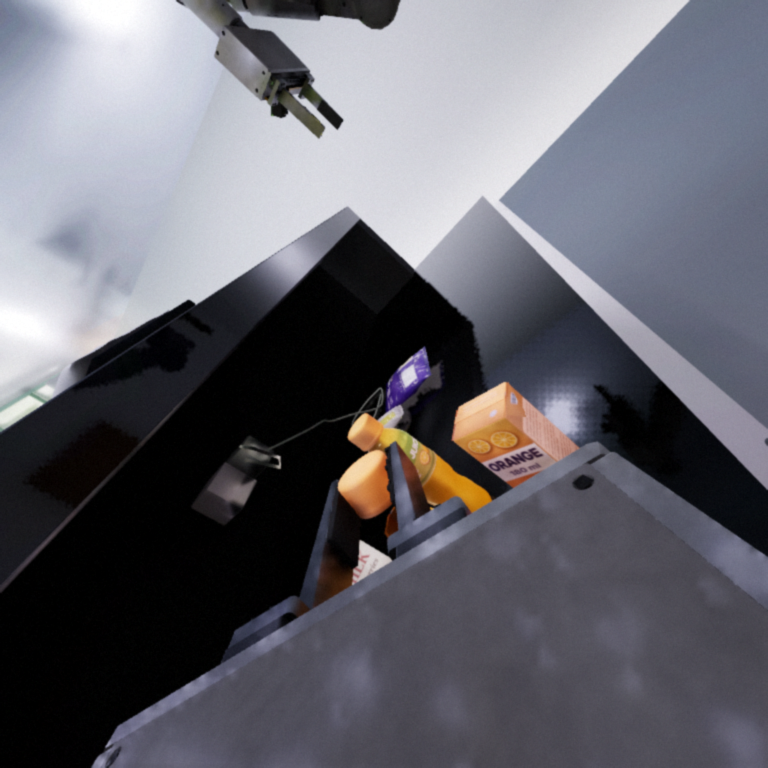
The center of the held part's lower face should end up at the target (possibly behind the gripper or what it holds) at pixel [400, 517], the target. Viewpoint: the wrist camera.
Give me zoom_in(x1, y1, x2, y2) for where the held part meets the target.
zoom_in(320, 430, 450, 560)
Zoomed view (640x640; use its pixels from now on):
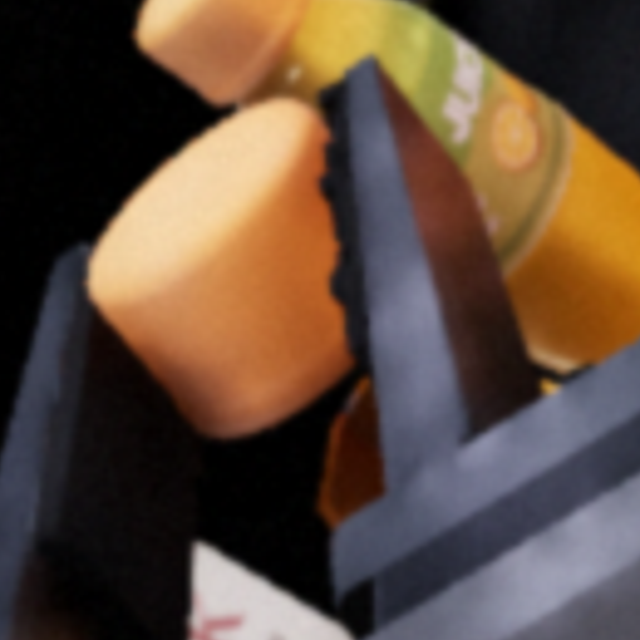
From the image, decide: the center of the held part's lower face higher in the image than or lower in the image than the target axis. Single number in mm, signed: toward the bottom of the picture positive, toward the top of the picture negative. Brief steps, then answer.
Leading end at x=302, y=322, target at x=394, y=430
Gap along the axis ≈ 13.3 mm
Pushed straight on, it lands at x=394, y=382
Its miss has a component of 40.0 px toward the top of the picture
Scale that way ≈ 9.66 px/mm
Offset = 40.0 / 9.66 = 4.1 mm
Final answer: -4.1
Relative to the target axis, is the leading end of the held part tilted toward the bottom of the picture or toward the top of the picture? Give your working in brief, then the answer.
Leading end at x=302, y=322
10 mm back along its center line: x=246, y=254
If it were straight, that would be at x=231, y=275
The difference has a component of 25.6 px toward the top of the picture
At about 9.77 px/mm, that's 25.6 / 9.77 = 2.6 mm
Its tail end leans asin(2.6 / 10) = 15° that way, so its leading end points toward the bottom of the picture
Final answer: Down
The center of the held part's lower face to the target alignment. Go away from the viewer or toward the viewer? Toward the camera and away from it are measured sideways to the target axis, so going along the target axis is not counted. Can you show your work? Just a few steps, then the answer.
Leading end at x=302, y=322, target at x=394, y=430
Gap along the axis ≈ 13.3 mm
Pushed straight on, it lands at x=394, y=382
Its miss has a component of 24.0 px away from the viewer
Scale that way ≈ 4.81 px/mm
Offset = 24.0 / 4.81 = 5.0 mm
Final answer: Toward
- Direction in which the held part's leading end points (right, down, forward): [0.60, 0.78, 0.19]
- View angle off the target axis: 59 degrees
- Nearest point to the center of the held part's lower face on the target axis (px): x=300, y=369
